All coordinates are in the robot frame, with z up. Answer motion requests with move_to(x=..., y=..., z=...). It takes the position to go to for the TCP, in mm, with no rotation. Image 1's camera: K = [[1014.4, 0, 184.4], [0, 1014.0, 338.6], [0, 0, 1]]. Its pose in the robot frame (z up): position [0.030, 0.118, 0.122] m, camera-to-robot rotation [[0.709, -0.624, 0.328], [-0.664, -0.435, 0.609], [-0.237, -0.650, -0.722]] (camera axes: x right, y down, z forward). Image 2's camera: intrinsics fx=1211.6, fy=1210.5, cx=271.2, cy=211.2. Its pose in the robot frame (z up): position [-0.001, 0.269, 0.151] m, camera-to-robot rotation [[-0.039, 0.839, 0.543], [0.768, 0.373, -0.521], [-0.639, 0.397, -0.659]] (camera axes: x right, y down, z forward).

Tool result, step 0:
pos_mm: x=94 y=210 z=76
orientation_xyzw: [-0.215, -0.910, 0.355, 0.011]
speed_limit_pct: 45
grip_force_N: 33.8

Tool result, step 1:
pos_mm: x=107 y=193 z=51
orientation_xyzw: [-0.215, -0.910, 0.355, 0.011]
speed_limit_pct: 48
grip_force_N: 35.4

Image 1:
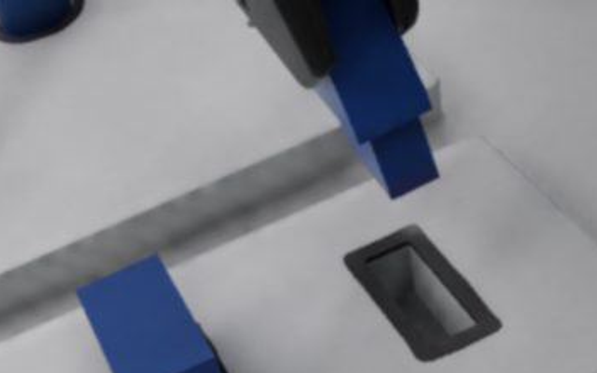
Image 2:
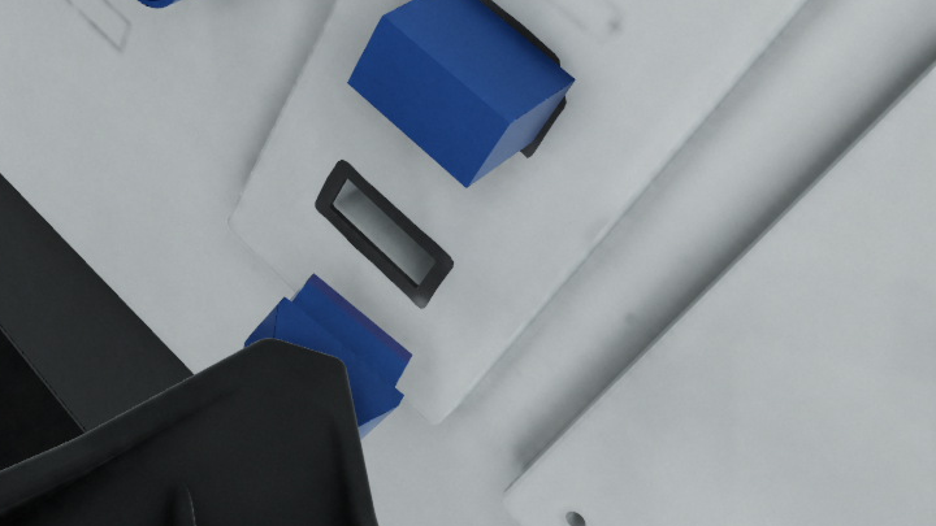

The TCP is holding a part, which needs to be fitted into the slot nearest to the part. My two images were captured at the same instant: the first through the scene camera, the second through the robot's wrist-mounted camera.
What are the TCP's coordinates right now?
x=107 y=193 z=51
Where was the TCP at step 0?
x=94 y=210 z=76
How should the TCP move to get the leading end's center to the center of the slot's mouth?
move_to(x=102, y=186, z=34)
